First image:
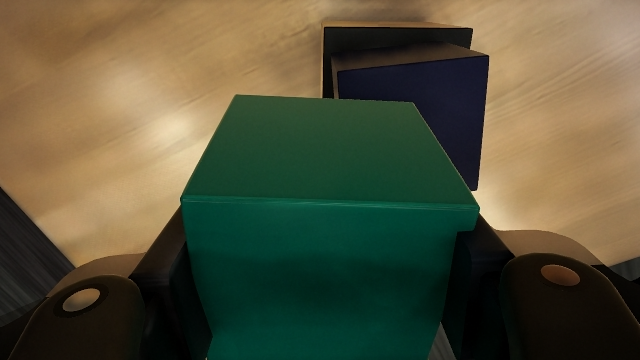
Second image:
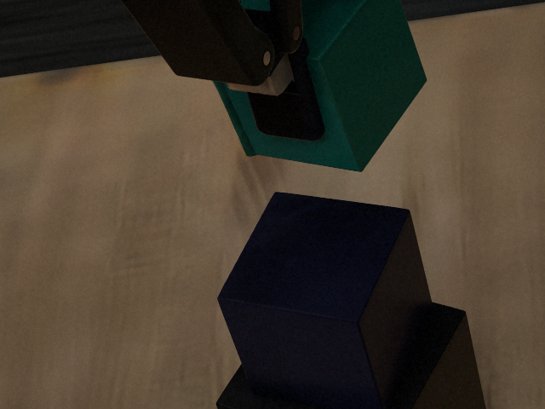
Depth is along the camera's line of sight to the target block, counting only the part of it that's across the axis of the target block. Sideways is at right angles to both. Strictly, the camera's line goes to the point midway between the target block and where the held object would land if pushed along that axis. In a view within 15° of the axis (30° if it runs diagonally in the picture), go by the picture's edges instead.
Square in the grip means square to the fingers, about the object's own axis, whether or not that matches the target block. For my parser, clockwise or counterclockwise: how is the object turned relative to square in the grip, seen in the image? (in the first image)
clockwise

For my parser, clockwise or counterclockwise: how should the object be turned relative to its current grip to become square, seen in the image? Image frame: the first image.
counterclockwise

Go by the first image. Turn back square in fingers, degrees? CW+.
-7°

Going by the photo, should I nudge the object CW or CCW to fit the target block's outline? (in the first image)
Nudge it 9° CCW.

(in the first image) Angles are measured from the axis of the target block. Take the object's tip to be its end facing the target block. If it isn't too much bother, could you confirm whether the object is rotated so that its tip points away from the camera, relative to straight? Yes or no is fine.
No

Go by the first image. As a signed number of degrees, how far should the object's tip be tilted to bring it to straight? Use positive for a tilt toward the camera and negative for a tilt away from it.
-6°

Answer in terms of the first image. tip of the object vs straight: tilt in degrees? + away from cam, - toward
-6°

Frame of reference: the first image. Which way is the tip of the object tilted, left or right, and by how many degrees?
Right, 3 degrees

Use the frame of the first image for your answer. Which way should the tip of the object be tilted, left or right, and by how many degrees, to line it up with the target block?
Left, 3 degrees

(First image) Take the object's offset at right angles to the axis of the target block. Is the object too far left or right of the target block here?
left

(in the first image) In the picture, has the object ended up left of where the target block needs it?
Yes
